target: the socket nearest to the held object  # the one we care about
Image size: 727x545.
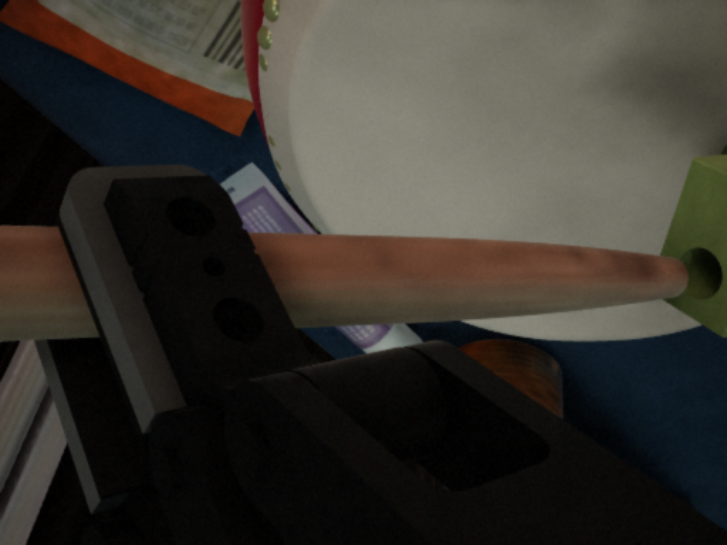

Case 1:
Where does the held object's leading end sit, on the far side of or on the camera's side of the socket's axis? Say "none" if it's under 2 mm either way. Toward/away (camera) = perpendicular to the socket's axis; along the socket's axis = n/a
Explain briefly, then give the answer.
Leading end at (674, 277), socket at (699, 273)
Gap along the axis ≈ 8.8 mm
Pushed straight in, it lands at (698, 272)
Its miss has a component of 0.1 px away from the camera
Scale that way ≈ 3.56 px/mm
Offset = 0.1 / 3.56 = 0.0 mm
Final answer: none
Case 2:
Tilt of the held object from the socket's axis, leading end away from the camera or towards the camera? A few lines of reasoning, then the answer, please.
Leading end at (674, 277)
50 mm back along its center line: (520, 278)
If it were straight, that would be at (511, 309)
The difference has a component of 12.6 px towards the camera
At about 3.3 px/mm, that's 12.6 / 3.3 = 3.8 mm
Its tail end leans asin(3.8 / 50) = 4° that way, so its leading end points away from the camera
Final answer: Away
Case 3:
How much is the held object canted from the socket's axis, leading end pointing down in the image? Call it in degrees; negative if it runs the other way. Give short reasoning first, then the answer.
Leading end at (674, 277)
50 mm back along its center line: (520, 278)
If it were straight, that would be at (511, 309)
The difference has a component of 28.2 px up in the image
At about 4.99 px/mm, that's 28.2 / 4.99 = 5.7 mm
Its tail end leans asin(5.7 / 50) = 7° that way, so its leading end points down in the image
Final answer: 7
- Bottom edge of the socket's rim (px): (705, 299)
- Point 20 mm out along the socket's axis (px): (642, 284)
